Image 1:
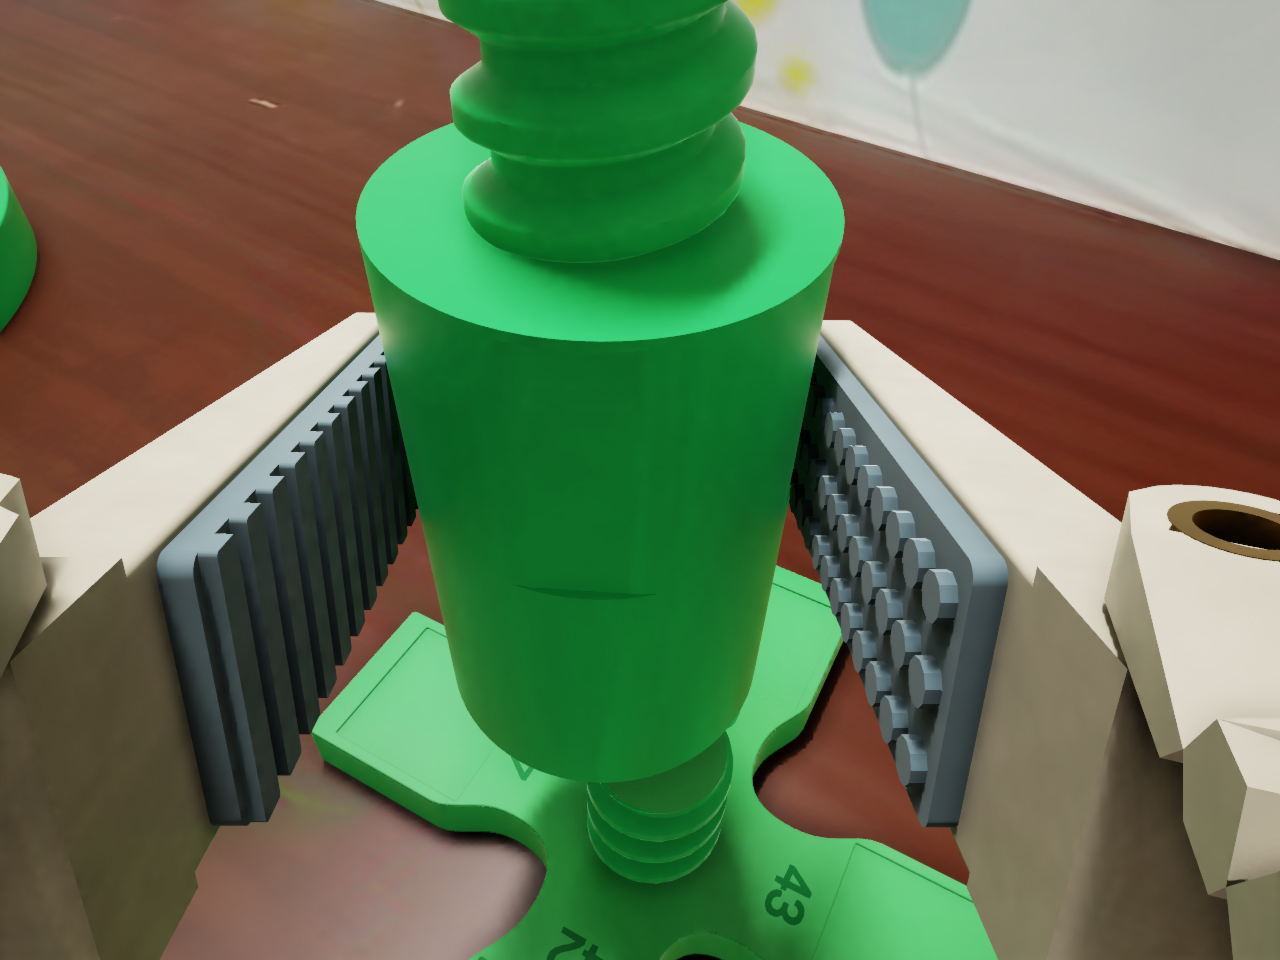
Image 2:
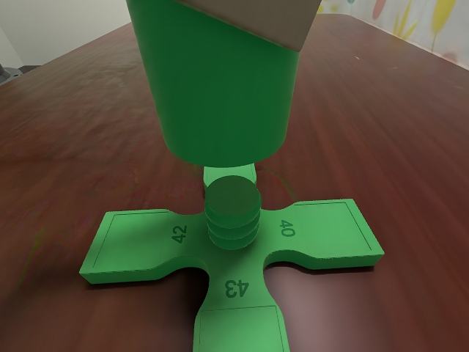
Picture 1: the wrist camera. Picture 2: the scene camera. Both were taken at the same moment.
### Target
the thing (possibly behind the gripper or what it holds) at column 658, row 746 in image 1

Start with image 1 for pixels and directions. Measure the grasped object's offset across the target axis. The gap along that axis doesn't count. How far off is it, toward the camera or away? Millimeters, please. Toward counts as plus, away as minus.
-2.4 mm

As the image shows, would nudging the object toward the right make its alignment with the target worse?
No

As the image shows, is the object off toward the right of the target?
No
